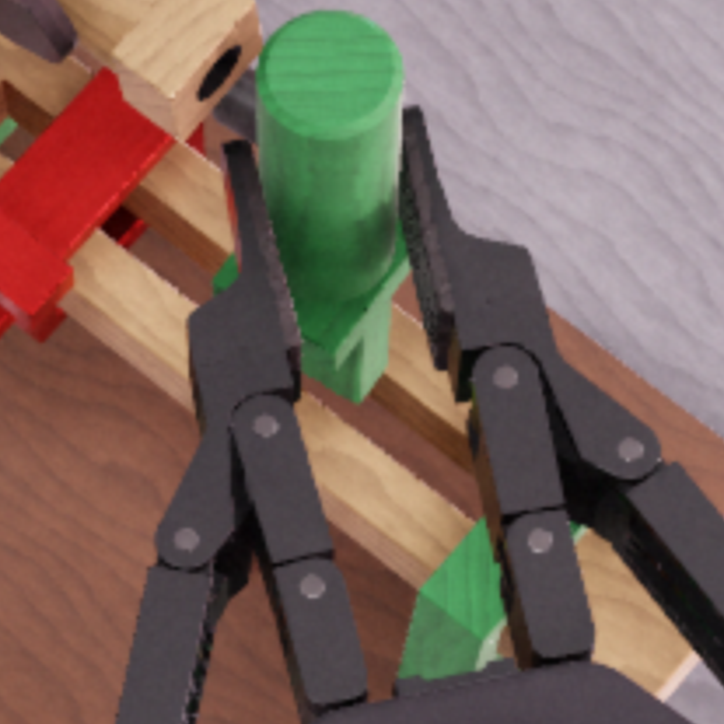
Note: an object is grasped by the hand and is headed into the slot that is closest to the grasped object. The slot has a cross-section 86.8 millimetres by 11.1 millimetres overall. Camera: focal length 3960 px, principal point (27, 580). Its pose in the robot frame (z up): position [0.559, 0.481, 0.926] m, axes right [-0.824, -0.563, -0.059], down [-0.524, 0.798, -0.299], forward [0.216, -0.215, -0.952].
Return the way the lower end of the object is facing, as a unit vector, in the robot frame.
[-0.04, 0.06, -1.00]
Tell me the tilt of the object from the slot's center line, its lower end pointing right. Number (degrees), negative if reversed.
0
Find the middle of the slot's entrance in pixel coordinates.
(308, 354)
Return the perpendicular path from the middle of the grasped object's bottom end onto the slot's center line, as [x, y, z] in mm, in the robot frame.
[3.5, 0.2, 0.0]
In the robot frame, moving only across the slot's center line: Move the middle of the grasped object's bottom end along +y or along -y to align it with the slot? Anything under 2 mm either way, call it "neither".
neither
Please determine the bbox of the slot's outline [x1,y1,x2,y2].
[98, 183, 524, 529]
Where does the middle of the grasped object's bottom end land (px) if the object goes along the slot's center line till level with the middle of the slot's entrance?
(325, 363)
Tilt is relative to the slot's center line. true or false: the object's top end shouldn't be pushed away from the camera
true
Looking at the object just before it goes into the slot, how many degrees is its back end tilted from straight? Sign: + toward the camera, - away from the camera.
-4°
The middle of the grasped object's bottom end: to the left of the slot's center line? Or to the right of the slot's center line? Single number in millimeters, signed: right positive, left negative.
3.1
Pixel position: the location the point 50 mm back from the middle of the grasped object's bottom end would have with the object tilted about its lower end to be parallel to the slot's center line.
(329, 246)
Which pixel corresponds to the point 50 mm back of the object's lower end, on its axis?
(327, 226)
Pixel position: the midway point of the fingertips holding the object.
(316, 140)
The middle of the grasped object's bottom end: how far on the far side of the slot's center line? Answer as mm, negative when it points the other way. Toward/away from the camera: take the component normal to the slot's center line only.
-1.6
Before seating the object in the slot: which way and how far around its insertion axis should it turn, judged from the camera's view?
clockwise 6°
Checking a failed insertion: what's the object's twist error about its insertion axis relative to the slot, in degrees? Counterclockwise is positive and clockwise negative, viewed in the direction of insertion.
6°
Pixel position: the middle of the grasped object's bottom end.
(325, 356)
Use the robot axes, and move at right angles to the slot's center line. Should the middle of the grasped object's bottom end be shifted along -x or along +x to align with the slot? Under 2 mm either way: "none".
+x
